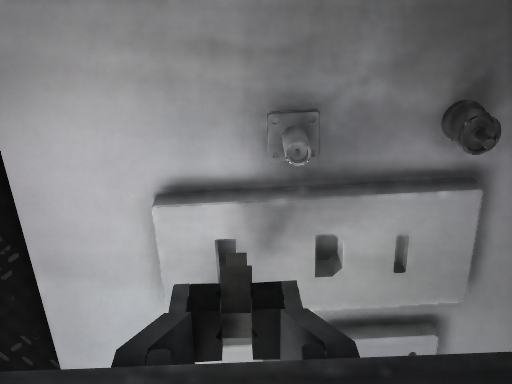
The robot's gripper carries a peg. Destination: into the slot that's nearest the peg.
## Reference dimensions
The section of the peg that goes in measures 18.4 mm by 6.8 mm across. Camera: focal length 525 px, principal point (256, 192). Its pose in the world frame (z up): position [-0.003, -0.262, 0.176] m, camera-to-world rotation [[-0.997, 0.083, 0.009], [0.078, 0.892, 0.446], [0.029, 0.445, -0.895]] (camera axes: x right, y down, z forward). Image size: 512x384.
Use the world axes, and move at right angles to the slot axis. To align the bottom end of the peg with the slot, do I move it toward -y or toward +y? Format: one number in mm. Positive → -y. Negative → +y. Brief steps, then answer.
Move to the right ≈ -3.7 mm, along [-0.99, 0.12, 0.00]
Move away from the viewer ≈ 3.5 mm, along [0.12, 0.99, 0.00]
y: -3.7 × 0.12 + 3.5 × 0.99 = 3.0 mm
So: -3.0

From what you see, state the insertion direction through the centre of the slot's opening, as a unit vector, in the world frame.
[0.00, 0.00, -1.00]

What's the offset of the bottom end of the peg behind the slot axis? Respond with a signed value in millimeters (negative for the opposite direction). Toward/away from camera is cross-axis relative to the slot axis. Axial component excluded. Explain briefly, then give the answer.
Leading end at (237, 274), slot at (226, 261)
Gap along the axis ≈ 13.0 mm
Pushed straight in, it lands at (237, 254)
Its miss has a component of 8.0 px toward the viewer
Scale that way ≈ 2.29 px/mm
Offset = 8.0 / 2.29 = 3.5 mm
So: -3.5

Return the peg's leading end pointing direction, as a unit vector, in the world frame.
[0.00, -0.01, -1.00]

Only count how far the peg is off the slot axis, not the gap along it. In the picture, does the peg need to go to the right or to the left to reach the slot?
It needs to go to the left.

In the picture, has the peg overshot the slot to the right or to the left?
It has overshot to the right.

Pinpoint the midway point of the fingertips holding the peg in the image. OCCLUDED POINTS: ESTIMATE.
(236, 298)

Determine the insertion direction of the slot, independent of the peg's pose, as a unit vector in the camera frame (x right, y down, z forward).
[-0.03, -0.44, 0.90]

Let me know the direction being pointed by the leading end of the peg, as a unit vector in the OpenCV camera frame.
[-0.03, -0.46, 0.89]
